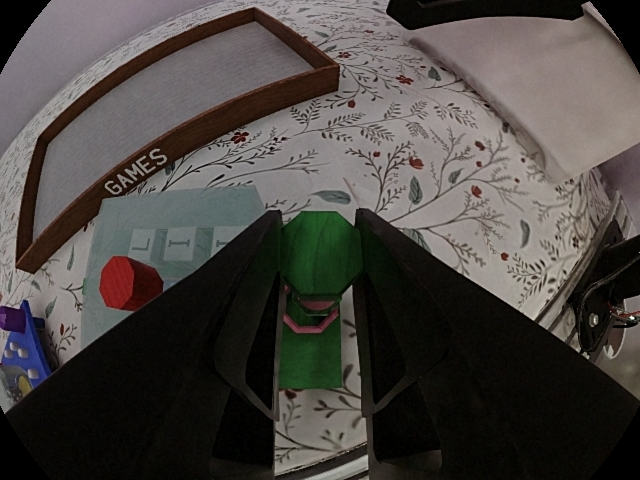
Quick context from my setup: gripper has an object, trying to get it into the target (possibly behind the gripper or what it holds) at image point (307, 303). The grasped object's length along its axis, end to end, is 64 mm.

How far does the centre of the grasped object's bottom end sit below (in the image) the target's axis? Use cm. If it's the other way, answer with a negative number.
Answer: -0.39
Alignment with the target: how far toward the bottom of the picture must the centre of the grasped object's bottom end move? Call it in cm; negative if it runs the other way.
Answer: 0.39
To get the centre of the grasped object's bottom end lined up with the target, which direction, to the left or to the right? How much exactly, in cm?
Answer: Left, 0.50 cm
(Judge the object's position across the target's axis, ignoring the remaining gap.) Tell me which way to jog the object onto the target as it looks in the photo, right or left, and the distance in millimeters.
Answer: Left, 5.0 millimeters
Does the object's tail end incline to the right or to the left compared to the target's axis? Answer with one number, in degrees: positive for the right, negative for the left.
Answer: 0
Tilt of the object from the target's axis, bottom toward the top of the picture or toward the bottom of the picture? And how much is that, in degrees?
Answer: Down, 4°
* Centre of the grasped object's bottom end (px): (317, 293)
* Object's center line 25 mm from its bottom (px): (317, 283)
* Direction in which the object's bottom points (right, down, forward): [-0.02, 0.37, 0.93]
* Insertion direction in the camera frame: [-0.01, 0.31, 0.95]
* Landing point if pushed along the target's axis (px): (317, 296)
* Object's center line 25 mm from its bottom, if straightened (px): (317, 287)
